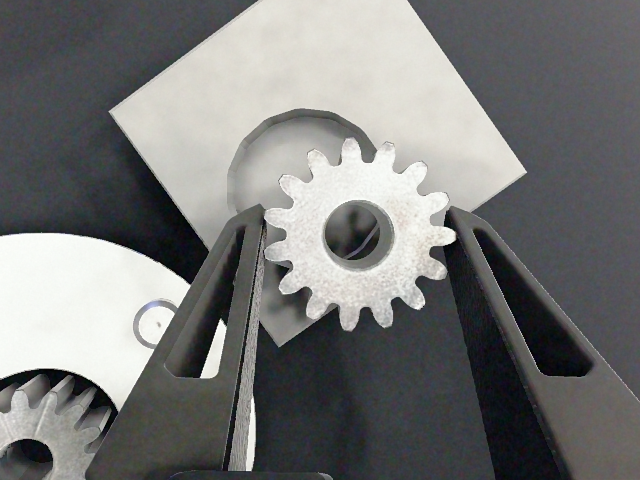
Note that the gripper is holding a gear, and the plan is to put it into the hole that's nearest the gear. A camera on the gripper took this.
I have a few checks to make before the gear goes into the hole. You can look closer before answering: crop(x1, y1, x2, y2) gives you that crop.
crop(130, 70, 520, 460)
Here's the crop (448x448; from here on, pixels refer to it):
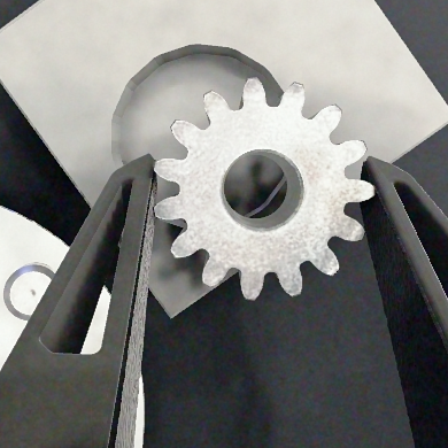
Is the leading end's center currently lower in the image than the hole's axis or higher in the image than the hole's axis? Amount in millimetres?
11.7 mm lower
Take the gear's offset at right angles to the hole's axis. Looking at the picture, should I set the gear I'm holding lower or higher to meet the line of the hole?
higher
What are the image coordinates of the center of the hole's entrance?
(203, 137)
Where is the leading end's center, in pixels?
(255, 186)
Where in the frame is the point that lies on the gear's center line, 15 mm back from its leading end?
(259, 188)
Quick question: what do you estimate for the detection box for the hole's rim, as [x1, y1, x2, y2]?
[111, 45, 295, 230]
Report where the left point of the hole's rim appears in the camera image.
(110, 138)
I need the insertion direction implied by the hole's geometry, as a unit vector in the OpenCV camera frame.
[0.02, -0.05, 1.00]
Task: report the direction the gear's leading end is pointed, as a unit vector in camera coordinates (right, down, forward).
[0.01, -0.04, 1.00]
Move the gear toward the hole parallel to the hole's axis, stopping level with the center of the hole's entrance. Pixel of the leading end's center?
(253, 185)
